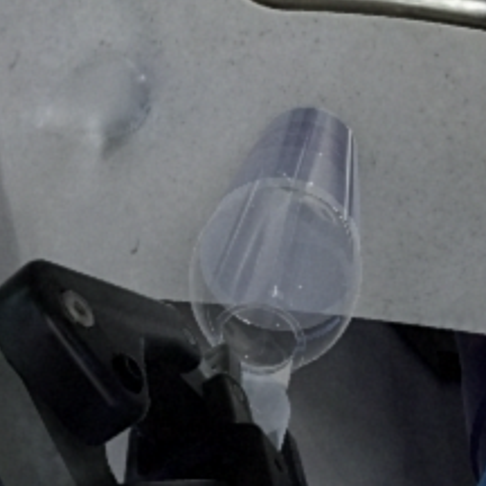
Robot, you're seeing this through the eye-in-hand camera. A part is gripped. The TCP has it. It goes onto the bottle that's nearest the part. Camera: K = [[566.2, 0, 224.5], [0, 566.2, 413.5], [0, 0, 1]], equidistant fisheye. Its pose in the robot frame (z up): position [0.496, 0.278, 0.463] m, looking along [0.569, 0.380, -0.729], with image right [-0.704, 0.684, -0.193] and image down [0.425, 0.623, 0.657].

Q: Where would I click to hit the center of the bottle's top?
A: (257, 345)

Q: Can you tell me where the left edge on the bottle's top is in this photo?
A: (210, 333)

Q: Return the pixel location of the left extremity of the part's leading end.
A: (195, 391)

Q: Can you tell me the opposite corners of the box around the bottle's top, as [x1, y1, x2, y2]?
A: [210, 304, 305, 383]

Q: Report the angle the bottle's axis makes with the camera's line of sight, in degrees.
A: 36 degrees

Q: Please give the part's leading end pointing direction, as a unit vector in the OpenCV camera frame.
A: [0.26, -0.56, 0.79]

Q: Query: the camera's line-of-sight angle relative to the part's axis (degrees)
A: 37 degrees

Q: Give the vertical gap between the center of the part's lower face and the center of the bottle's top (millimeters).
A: 32.2 mm

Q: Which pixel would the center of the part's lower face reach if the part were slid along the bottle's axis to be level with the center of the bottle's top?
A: (257, 345)

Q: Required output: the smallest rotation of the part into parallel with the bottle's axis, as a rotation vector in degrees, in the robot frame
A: [-7, 2, 0]

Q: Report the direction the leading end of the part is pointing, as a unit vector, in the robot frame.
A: [0.03, 0.12, -0.99]

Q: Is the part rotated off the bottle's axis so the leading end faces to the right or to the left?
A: Right

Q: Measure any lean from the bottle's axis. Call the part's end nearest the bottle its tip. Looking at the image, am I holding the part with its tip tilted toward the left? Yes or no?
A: No

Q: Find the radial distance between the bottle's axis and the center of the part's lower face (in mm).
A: 0.2 mm
